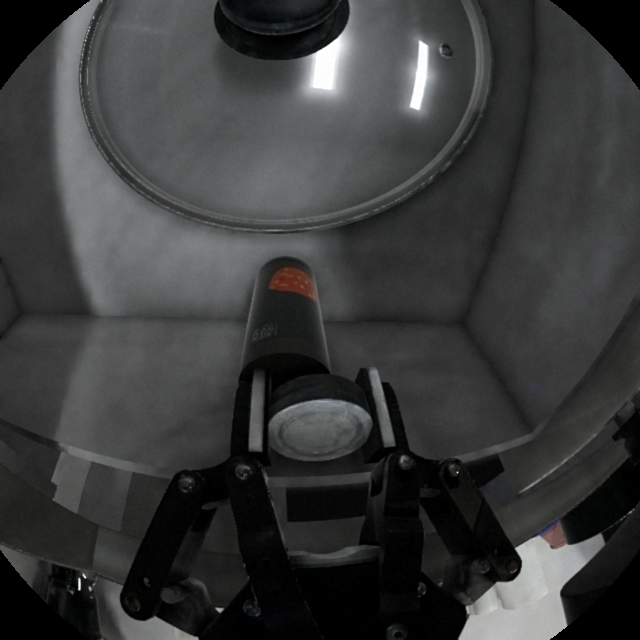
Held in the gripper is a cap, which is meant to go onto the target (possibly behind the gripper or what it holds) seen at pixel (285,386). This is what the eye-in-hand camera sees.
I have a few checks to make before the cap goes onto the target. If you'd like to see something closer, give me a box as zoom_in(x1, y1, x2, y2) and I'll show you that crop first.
zoom_in(170, 280, 450, 560)
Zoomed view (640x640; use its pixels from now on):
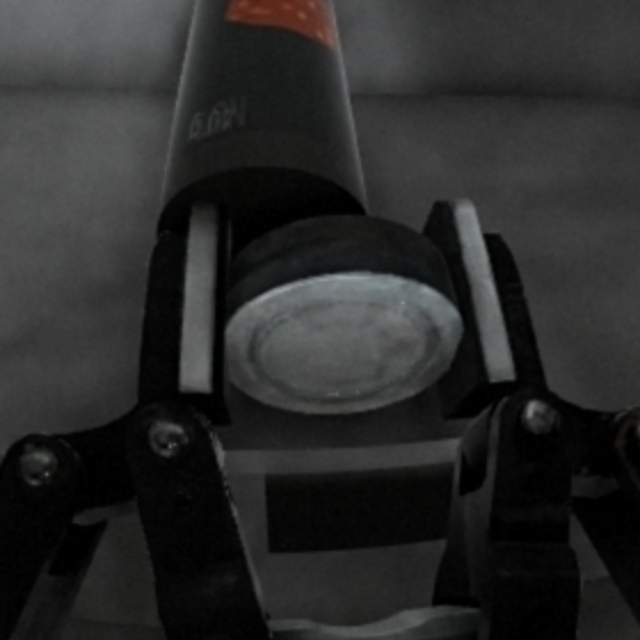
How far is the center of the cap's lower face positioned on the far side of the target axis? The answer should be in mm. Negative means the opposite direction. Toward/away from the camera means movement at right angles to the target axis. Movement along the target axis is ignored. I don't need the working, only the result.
2
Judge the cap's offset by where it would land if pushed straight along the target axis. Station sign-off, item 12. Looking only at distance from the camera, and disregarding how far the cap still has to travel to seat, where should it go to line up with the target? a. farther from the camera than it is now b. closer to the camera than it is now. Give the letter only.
b
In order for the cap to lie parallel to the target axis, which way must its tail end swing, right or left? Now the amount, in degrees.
0.5° right
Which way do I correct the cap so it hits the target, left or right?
left
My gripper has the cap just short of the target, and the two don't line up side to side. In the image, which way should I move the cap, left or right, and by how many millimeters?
Left, 12 mm
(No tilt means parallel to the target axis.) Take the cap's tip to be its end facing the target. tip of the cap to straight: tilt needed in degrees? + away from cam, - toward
-5.2°
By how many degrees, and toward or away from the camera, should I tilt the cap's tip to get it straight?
5.2 degrees, toward the camera.
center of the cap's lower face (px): (336, 296)
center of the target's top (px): (264, 243)
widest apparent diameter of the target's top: 217 px
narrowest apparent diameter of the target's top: 137 px
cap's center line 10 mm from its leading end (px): (341, 342)
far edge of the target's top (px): (271, 303)
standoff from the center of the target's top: 11 mm
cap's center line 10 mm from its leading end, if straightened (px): (341, 345)
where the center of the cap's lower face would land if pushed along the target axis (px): (330, 247)
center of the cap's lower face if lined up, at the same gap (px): (264, 293)
